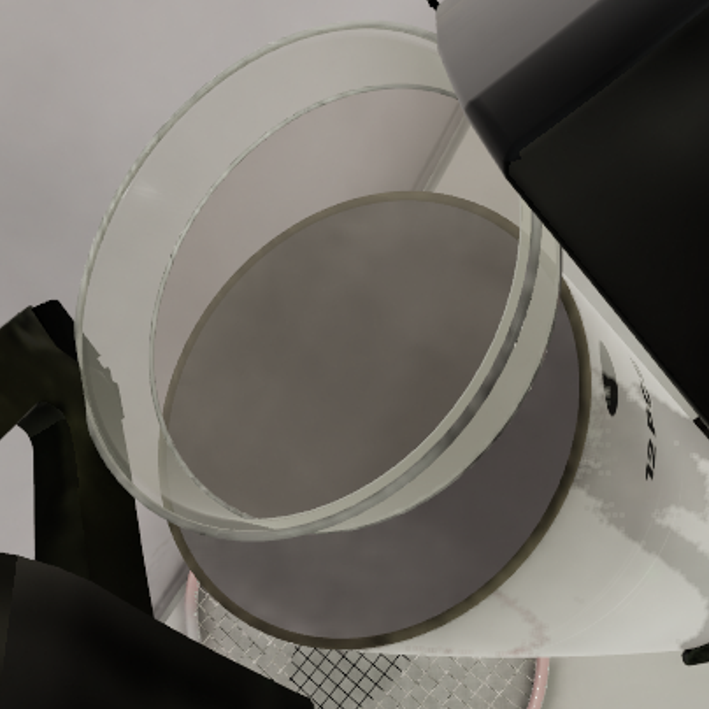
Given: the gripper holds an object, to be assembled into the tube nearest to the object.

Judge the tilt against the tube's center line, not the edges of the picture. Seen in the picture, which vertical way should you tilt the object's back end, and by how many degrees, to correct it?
Up, 2°

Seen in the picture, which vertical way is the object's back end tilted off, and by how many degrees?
Down, 2°

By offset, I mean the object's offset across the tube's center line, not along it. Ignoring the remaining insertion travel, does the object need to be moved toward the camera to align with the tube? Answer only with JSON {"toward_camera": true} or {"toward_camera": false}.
{"toward_camera": true}

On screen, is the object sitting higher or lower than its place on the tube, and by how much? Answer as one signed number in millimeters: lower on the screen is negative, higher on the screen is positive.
+11.4 mm

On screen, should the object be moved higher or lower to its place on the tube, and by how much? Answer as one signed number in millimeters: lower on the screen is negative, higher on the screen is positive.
-11.4 mm

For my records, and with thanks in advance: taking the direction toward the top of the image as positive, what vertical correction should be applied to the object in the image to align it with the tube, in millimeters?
-11.4 mm
